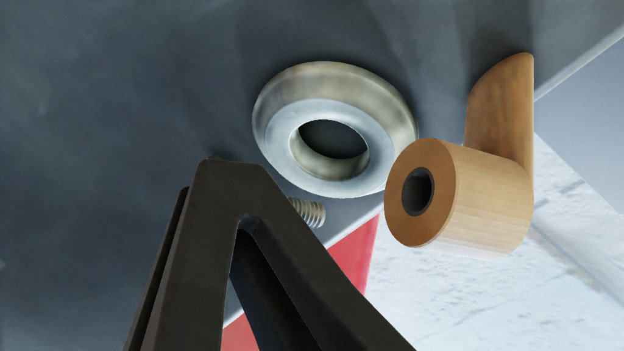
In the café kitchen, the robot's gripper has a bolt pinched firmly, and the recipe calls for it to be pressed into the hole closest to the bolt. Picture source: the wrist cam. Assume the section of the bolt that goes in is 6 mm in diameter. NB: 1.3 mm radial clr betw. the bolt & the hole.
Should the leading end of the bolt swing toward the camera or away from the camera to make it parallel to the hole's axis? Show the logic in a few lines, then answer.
Leading end at (320, 216)
10 mm back along its center line: (280, 208)
If it were straight, that would be at (281, 208)
The difference has a component of 1.8 px away from the camera
At about 2.17 px/mm, that's 1.8 / 2.17 = 0.8 mm
Its rear end leans asin(0.8 / 10) = 5° that way, so its leading end points toward the camera
Answer: away

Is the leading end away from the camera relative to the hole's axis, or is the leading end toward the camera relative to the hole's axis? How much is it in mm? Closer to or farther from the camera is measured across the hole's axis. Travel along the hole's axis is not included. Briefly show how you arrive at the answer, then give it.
Leading end at (320, 216), hole at (417, 191)
Gap along the axis ≈ 8.3 mm
Pushed straight in, it lands at (350, 222)
Its miss has a component of 59.1 px away from the camera
Scale that way ≈ 2.74 px/mm
Offset = 59.1 / 2.74 = 21.6 mm
Answer: 21.6 mm away
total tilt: 5 degrees
